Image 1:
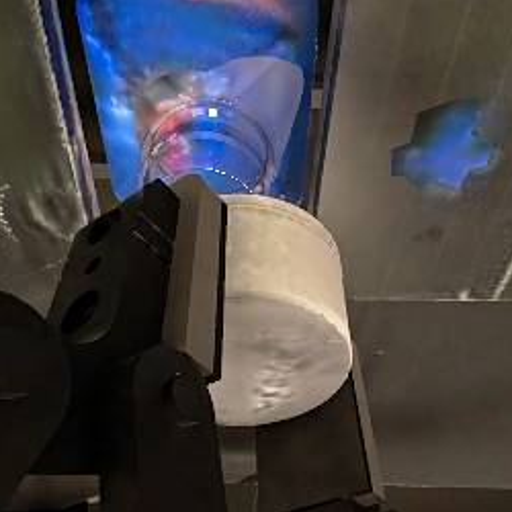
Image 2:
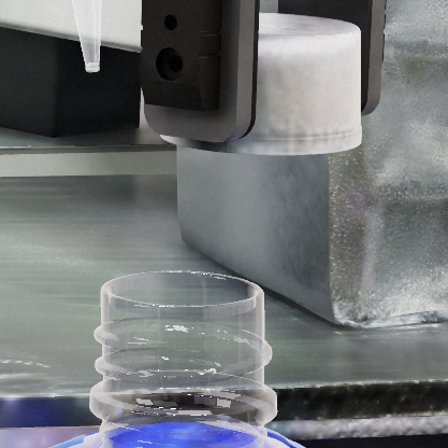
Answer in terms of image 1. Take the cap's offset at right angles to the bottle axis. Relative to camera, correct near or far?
Far
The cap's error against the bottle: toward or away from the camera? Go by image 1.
Toward
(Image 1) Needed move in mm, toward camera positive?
-12.7 mm
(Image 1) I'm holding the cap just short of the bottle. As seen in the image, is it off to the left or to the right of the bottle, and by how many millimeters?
To the right, 8.5 mm
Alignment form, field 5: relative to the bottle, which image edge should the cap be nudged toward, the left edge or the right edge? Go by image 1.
Left edge
